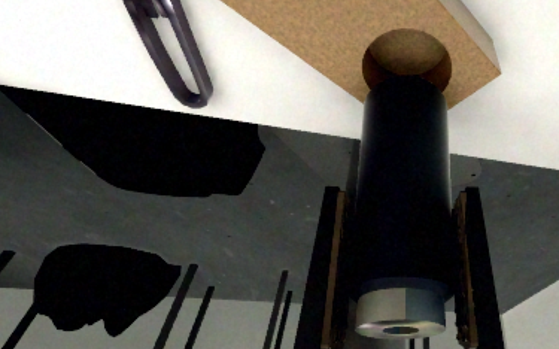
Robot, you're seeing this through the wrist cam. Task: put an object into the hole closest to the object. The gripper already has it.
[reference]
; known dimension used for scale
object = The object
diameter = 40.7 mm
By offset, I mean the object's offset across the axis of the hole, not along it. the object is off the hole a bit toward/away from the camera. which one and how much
away, 14 mm
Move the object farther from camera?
No
